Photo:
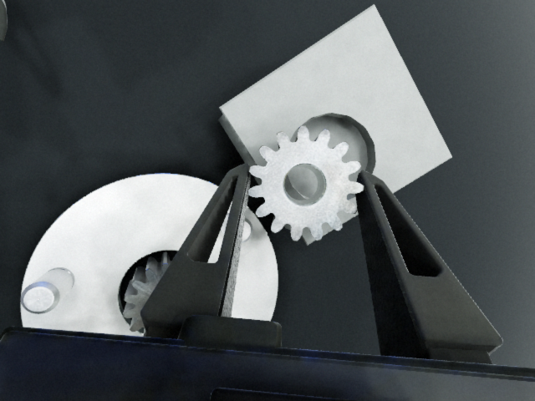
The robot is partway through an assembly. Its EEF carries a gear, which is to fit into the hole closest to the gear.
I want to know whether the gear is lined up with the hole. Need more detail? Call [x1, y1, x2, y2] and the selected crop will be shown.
[150, 40, 440, 330]
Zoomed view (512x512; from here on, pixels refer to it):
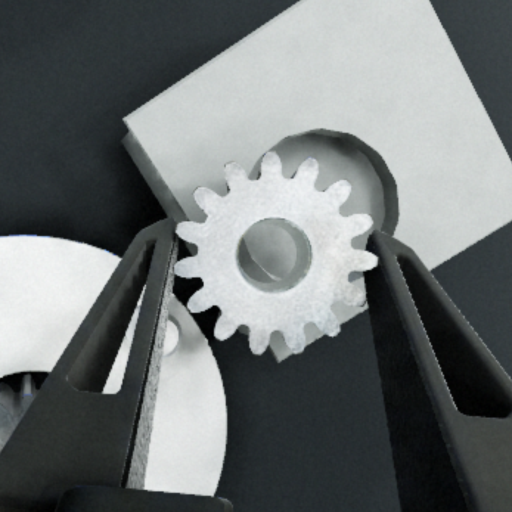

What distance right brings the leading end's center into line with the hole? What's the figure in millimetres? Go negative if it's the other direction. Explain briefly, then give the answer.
Leading end at (267, 253), hole at (319, 212)
Gap along the axis ≈ 16.8 mm
Pushed straight in, it lands at (259, 246)
Its miss has a component of 59.3 px left
Scale that way ≈ 3.51 px/mm
Offset = 59.3 / 3.51 = 16.9 mm
=> +16.9

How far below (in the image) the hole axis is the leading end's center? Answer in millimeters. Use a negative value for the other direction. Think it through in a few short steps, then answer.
Leading end at (267, 253), hole at (319, 212)
Gap along the axis ≈ 16.8 mm
Pushed straight in, it lands at (259, 246)
Its miss has a component of 34.4 px toward the bottom of the picture
Scale that way ≈ 3.53 px/mm
Offset = 34.4 / 3.53 = 9.7 mm
=> +9.7

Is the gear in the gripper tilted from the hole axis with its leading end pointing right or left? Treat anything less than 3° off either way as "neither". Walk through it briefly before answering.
Leading end at (267, 253)
20 mm back along its center line: (272, 254)
If it were straight, that would be at (279, 264)
The difference has a component of 7.3 px left
At about 4.63 px/mm, that's 7.3 / 4.63 = 1.6 mm
Its tail end leans asin(1.6 / 20) = 5° that way, so its leading end points right
=> right

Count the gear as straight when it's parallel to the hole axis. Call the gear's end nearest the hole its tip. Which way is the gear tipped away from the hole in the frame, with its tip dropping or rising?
dropping

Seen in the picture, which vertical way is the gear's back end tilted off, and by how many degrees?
Up, 6°

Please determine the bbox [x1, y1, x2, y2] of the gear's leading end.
[185, 169, 351, 335]

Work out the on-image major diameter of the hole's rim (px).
164 px

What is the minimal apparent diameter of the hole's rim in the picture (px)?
157 px

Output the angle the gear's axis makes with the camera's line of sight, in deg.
3°

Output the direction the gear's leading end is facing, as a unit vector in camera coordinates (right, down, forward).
[0.06, -0.07, 1.00]

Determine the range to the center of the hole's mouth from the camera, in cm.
15.1 cm
